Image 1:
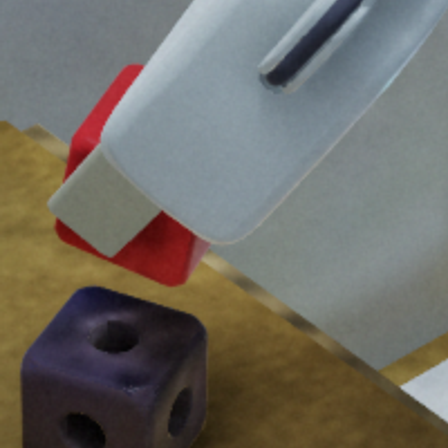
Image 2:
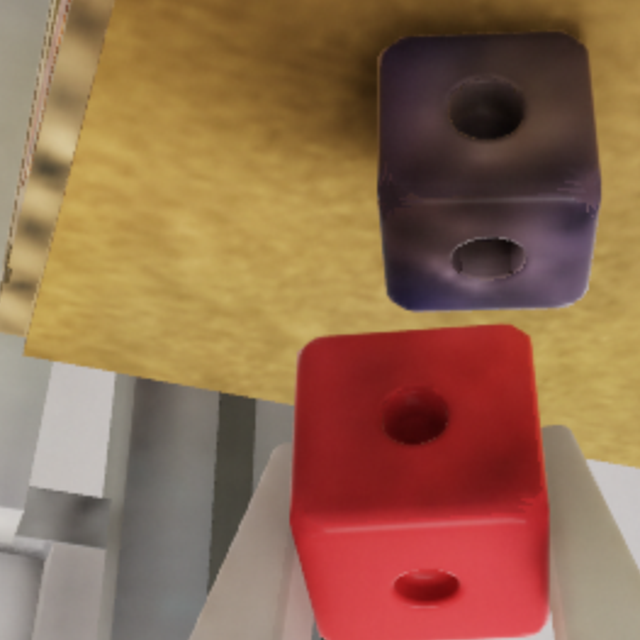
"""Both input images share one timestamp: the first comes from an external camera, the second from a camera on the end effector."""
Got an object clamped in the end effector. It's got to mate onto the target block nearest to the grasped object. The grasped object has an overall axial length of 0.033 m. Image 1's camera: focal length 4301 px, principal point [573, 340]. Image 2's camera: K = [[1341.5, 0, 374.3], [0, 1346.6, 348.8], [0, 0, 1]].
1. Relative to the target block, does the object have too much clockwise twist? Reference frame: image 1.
No.

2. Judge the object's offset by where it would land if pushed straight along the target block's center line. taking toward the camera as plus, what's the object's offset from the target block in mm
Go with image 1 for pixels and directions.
-9.3 mm

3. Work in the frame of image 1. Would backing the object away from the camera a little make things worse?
Yes

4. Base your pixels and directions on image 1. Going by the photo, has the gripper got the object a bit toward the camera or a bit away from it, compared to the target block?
A bit away from the camera, 9.3 mm.

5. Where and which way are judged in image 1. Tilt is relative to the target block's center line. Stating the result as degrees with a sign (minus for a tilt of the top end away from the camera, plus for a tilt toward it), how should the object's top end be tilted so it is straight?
-6°

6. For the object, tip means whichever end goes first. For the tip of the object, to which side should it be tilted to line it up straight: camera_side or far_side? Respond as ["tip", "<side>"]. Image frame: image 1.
["tip", "camera_side"]

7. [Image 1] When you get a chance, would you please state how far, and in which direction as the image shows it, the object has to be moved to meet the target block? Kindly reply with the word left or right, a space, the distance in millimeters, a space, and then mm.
left 6.7 mm

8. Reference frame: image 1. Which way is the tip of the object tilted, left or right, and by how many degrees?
Left, 9 degrees

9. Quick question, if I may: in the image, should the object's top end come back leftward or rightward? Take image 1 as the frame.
It should come back 9° leftward.
